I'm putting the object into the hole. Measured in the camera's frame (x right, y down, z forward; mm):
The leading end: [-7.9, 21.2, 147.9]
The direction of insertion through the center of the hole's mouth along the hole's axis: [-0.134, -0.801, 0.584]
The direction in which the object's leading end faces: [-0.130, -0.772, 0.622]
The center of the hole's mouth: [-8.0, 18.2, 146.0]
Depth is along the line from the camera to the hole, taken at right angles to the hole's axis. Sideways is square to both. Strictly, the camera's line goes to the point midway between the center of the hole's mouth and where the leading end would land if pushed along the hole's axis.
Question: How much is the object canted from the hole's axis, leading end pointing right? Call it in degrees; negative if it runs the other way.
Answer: 0
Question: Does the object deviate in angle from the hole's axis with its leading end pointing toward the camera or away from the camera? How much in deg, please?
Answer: Away, 3°
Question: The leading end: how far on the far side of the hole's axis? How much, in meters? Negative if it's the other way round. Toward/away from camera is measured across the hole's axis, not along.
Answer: 0.0033
